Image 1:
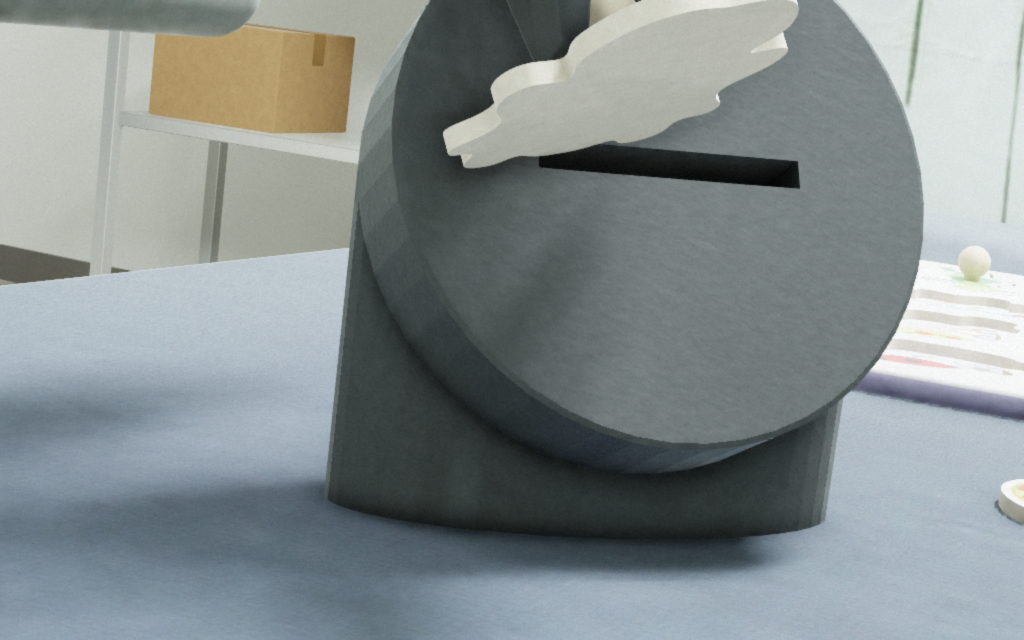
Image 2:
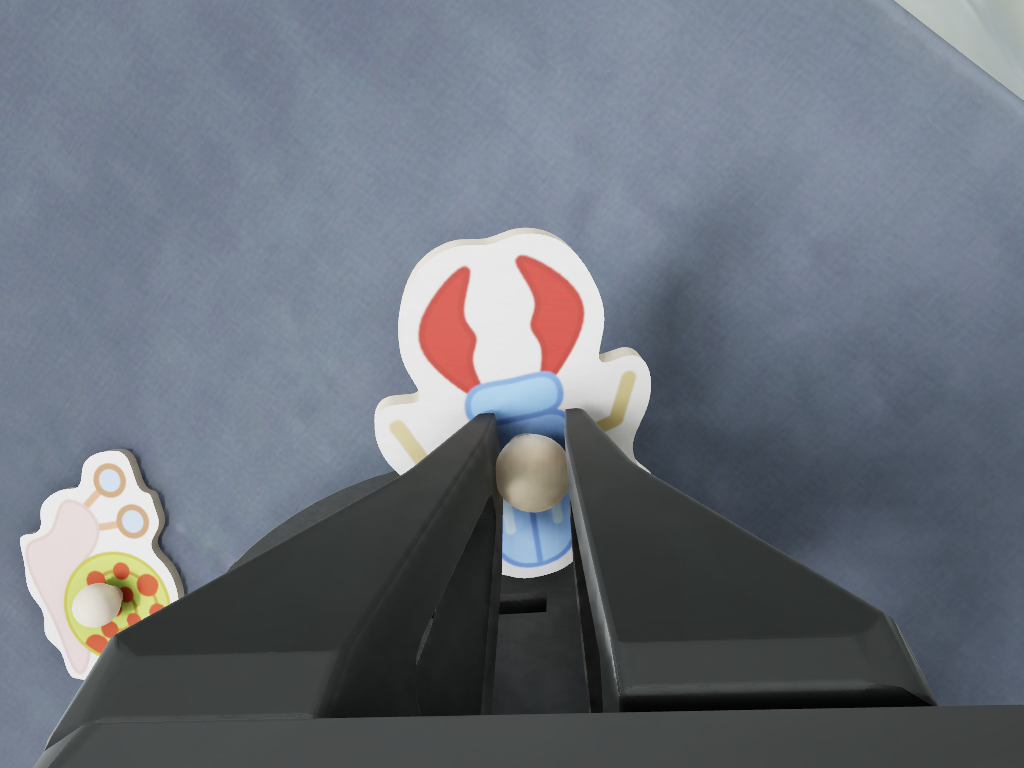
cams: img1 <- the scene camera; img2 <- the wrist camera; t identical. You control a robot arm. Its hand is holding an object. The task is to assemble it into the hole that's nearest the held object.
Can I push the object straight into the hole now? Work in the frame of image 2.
Not yet. Tilt the object's back end 2° to the near side, pivoting on its leading end. Turn it 14° clockwise, as seen from its back end. Shift the object 24 mm left and 5 mm to the far side. Then guide it straight in.
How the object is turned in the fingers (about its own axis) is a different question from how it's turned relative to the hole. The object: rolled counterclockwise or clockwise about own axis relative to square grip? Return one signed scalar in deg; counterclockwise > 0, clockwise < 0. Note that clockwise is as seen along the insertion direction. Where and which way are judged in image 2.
13
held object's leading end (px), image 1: (554, 145)
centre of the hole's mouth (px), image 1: (672, 164)
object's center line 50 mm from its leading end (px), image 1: (679, 38)
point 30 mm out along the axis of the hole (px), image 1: (748, 102)
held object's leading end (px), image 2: (541, 571)
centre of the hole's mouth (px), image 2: (422, 608)
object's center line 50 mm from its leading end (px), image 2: (502, 335)
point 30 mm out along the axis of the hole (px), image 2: (388, 490)
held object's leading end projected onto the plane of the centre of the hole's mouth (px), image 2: (545, 597)
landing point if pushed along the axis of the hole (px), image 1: (540, 158)
